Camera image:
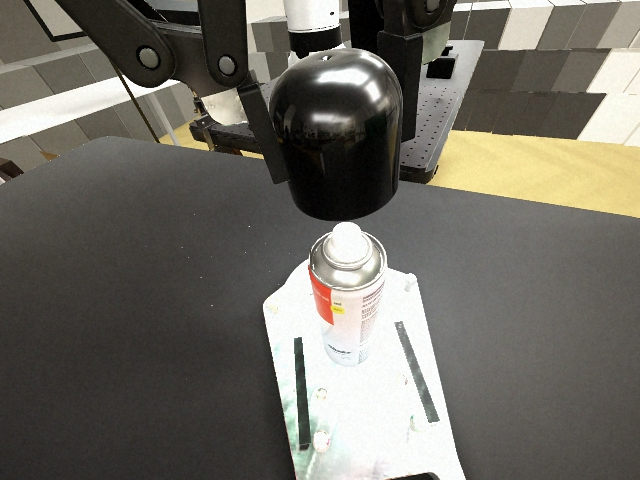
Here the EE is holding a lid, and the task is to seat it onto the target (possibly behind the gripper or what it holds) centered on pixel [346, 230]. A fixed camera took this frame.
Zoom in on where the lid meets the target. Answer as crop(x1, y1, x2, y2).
crop(190, 30, 460, 300)
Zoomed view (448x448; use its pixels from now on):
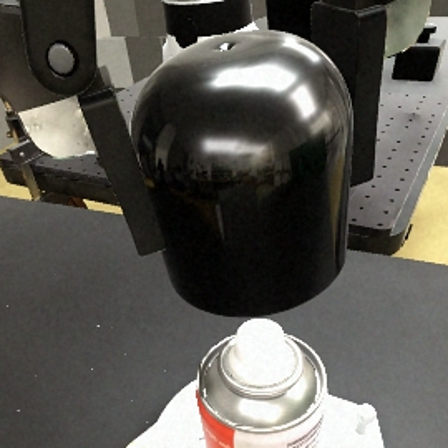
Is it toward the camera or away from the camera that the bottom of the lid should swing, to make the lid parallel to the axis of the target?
Toward
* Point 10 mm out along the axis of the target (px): [259, 311]
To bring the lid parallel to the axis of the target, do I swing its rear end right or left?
Right
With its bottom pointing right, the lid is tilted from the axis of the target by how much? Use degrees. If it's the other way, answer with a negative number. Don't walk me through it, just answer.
+5
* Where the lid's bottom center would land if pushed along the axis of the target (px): [256, 328]
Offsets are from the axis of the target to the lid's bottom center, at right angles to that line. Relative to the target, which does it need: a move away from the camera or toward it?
toward
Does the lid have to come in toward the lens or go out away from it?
in
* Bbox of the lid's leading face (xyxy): [169, 202, 345, 317]
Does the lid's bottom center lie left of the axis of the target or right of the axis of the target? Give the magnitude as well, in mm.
Left, 1 mm
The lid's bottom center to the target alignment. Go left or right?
Right
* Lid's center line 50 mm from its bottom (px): [227, 62]
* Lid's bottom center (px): [254, 253]
